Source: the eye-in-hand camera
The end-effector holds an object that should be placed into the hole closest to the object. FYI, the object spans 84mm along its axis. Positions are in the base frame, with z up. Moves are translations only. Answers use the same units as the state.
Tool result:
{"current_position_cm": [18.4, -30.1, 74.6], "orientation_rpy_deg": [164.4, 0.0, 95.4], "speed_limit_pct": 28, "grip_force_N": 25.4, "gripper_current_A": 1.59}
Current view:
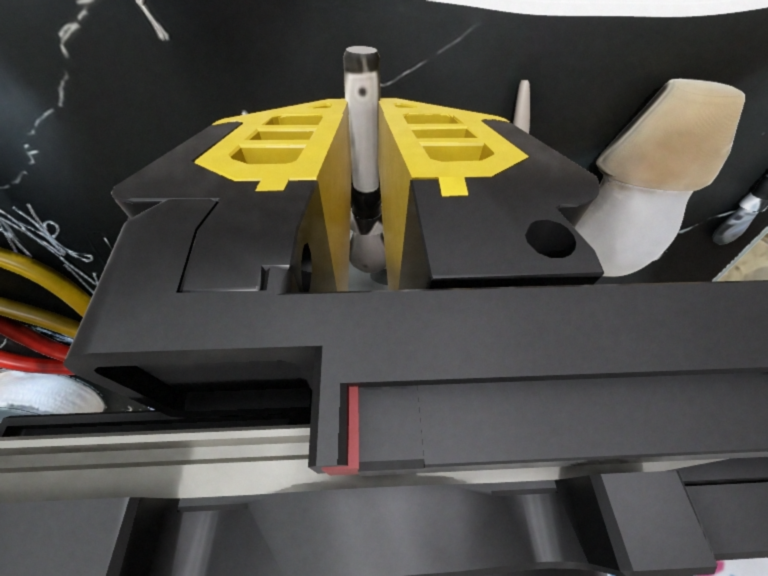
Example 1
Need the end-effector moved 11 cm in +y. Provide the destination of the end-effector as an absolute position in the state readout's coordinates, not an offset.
[18.4, -19.1, 74.6]
